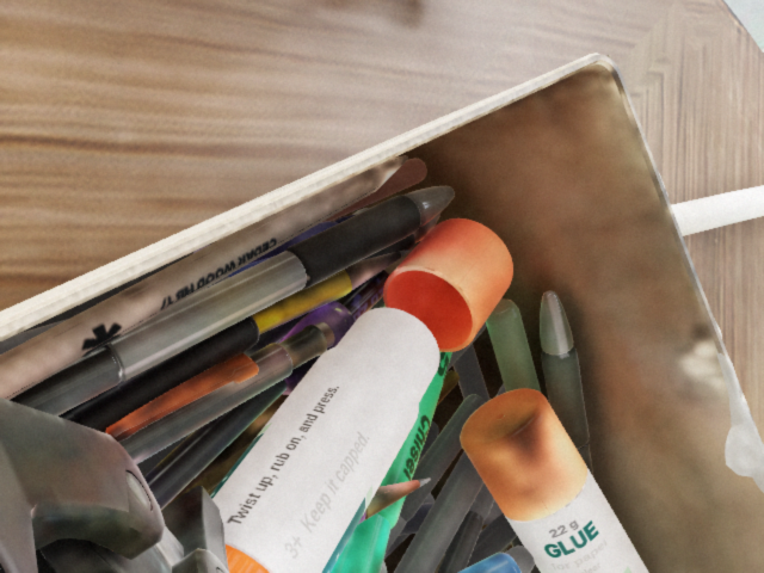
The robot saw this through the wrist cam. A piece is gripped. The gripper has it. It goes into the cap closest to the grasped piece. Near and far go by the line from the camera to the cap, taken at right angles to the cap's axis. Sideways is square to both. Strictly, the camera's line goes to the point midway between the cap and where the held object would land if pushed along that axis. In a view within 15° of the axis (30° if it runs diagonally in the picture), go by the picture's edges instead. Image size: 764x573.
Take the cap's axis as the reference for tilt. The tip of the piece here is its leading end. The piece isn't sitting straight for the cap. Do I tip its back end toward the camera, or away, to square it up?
Away

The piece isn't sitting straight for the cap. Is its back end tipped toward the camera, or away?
Toward

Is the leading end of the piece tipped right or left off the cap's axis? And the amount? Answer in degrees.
3° left

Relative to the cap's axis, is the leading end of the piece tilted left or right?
left

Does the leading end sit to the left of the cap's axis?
yes

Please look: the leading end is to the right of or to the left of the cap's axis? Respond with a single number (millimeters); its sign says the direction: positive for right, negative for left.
-0.7

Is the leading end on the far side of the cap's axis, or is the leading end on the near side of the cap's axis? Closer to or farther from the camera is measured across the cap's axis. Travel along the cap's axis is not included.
far side

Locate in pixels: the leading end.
x=394, y=348

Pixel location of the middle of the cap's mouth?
x=428, y=310

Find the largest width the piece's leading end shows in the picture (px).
95

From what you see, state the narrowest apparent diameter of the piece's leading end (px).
73

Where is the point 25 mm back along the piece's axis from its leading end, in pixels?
x=354, y=408

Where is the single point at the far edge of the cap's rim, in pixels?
x=408, y=335

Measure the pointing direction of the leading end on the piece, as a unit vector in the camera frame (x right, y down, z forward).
[0.37, -0.47, 0.80]

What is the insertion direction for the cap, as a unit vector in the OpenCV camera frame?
[0.49, -0.55, 0.68]

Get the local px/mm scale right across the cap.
4.0

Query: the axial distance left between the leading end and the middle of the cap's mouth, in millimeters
12.2

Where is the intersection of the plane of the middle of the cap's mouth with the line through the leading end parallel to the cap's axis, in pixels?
x=417, y=320

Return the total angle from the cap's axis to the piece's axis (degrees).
11
